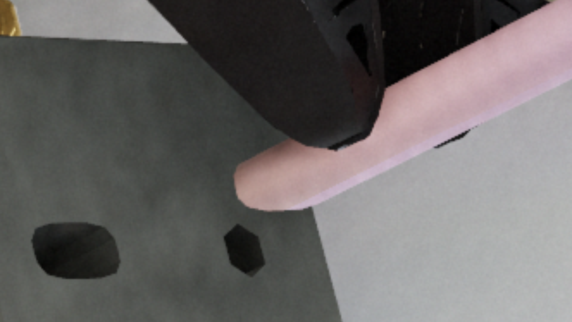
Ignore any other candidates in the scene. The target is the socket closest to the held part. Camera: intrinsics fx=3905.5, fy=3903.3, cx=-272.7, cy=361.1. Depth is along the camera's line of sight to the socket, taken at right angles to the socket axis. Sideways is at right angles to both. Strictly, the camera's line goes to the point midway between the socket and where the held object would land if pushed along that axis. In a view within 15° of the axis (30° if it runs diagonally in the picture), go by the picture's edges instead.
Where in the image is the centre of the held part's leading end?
[267, 189]

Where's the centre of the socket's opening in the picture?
[76, 250]

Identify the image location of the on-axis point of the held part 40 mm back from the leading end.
[528, 57]

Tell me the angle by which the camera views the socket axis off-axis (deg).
47°

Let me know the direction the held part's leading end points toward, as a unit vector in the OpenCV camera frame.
[-0.52, 0.29, 0.80]

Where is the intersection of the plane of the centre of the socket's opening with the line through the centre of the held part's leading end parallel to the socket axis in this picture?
[132, 258]

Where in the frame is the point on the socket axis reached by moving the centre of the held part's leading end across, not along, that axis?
[211, 181]

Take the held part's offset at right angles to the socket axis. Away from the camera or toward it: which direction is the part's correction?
Toward the camera.

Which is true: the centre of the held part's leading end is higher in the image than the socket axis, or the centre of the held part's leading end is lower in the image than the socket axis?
lower

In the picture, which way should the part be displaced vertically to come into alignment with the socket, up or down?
Up

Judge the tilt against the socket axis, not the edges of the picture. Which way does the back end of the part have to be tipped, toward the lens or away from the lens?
Away from the lens

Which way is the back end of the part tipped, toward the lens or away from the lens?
Toward the lens

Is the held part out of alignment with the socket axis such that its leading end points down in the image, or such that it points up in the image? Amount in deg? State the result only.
0°
